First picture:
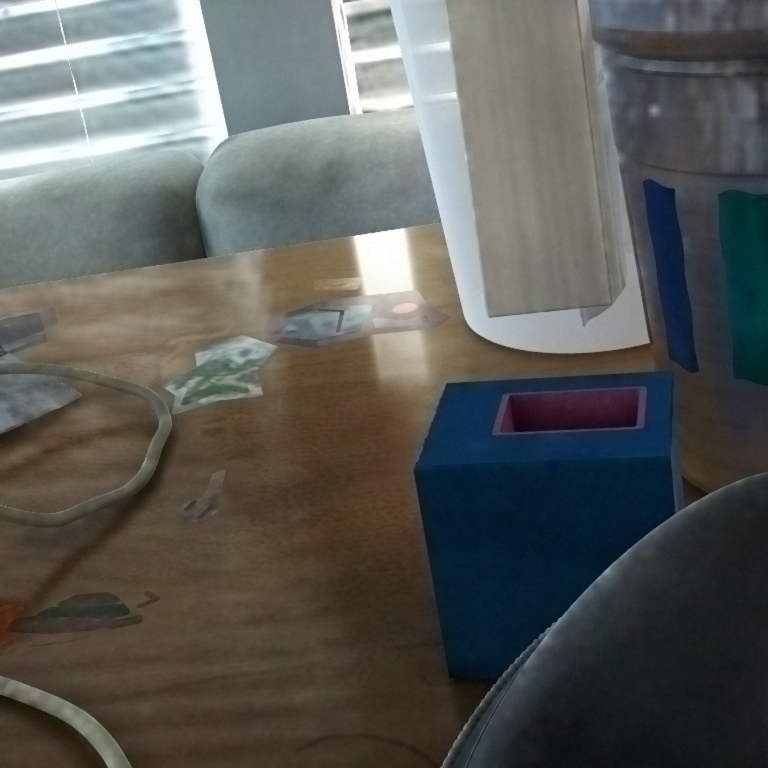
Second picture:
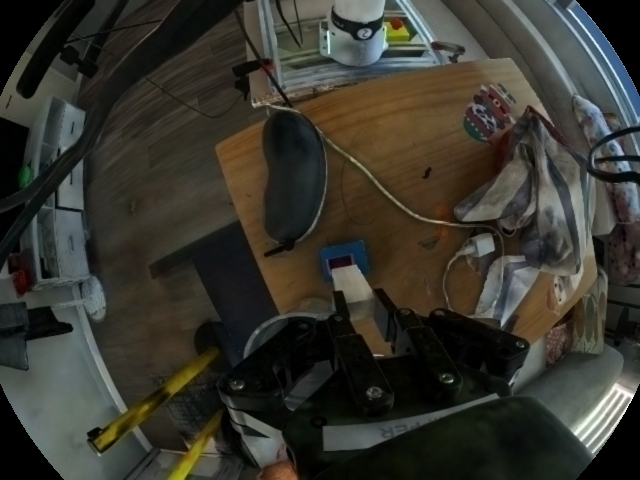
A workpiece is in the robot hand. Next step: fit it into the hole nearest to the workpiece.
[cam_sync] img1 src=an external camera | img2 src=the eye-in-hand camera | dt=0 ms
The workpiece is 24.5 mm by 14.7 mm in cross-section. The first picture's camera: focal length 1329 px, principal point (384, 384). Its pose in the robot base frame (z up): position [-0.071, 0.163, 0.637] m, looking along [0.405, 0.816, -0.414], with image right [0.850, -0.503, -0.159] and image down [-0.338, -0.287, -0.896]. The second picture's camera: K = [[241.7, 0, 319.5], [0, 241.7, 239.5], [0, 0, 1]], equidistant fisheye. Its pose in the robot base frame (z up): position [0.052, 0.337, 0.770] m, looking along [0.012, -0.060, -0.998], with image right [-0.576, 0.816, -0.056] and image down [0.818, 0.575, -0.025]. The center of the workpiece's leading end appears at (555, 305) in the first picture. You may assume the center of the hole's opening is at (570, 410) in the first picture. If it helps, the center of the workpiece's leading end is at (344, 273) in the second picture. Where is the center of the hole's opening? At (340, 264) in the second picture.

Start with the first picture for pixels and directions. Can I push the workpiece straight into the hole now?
No. Tilt the workpiece's rear end 14.1° closer to the camera, pivoting on its leading end. Twist it 2.6° counterclockwise, as seen from its rear end. Move the workpiece 0.6 mm right and 7.9 mm closer to the camera. Then slide it straight in.

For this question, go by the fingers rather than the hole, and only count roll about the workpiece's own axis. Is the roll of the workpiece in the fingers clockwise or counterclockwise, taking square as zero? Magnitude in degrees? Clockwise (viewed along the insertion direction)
counterclockwise, 8.3°
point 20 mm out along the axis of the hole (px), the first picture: (559, 316)
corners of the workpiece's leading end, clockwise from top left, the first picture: (486, 318), (501, 306), (623, 293), (613, 305)
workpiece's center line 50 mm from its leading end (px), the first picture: (522, 44)
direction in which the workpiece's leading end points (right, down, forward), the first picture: [0.15, 0.97, 0.18]
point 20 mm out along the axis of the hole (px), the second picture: (341, 266)
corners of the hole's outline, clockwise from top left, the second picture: (327, 259), (351, 254), (354, 269), (330, 274)
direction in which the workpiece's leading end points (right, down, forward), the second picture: [-0.04, -0.20, 0.98]
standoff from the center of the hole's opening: 19.0 mm
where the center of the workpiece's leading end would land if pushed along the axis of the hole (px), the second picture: (344, 271)
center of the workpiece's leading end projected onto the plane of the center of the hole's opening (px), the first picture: (565, 393)

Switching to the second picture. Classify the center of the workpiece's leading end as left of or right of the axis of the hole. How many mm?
right, 3.2 mm
